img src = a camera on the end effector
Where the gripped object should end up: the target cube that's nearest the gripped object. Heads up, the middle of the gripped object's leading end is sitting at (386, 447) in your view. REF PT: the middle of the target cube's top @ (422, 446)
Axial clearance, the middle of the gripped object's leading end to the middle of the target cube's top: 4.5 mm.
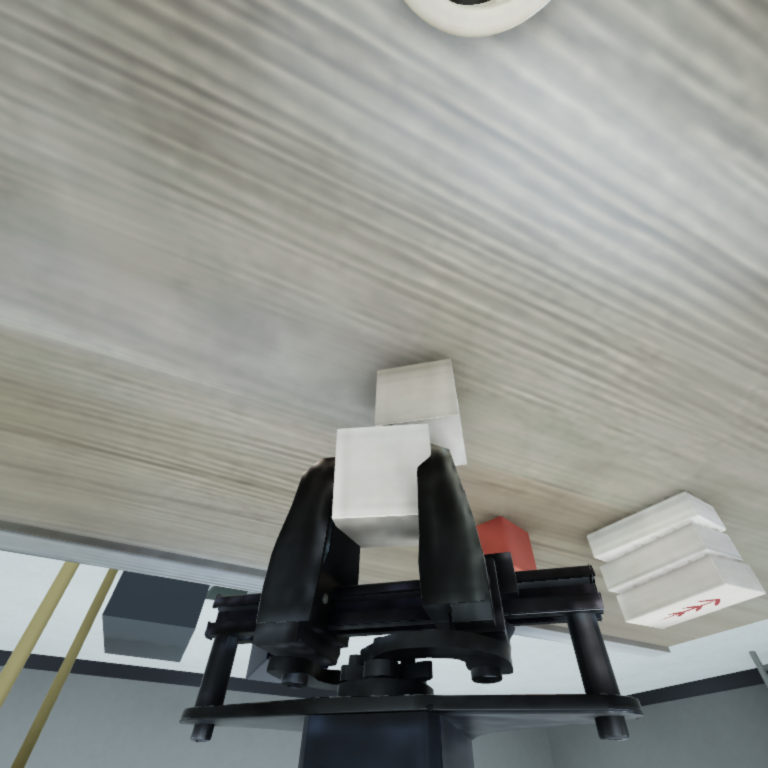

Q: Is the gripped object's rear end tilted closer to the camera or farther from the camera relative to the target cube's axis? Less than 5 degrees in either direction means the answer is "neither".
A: Farther

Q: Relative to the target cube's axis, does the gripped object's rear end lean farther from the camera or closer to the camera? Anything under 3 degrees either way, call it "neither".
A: Farther

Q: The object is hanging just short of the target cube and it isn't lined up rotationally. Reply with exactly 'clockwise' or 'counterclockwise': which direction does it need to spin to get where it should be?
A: counterclockwise

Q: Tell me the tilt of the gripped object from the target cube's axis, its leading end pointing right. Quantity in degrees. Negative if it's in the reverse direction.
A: -2

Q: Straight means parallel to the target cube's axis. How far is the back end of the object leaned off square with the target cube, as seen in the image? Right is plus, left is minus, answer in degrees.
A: 2°

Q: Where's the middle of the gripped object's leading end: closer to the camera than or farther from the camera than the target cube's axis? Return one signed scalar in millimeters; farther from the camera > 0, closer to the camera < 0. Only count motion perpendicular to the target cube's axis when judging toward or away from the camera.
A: -5.8

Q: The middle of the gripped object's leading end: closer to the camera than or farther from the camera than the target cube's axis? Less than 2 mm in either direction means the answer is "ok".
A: Closer

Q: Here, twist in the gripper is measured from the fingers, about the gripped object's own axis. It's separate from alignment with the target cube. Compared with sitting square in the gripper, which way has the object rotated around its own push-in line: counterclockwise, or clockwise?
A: It has rotated clockwise, by 12 degrees.

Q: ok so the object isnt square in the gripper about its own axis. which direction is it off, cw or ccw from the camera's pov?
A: cw

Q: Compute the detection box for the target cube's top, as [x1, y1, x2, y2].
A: [373, 414, 467, 473]

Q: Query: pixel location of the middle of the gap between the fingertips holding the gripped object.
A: (389, 467)

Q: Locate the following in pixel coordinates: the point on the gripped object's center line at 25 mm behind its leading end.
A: (387, 521)

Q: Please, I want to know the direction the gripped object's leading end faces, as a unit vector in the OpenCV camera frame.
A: [-0.02, -0.80, 0.60]

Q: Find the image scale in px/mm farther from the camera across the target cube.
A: 1.7

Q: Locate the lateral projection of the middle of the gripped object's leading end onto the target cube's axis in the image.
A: (423, 457)

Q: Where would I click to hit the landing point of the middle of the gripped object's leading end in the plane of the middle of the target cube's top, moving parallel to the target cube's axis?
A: (386, 436)
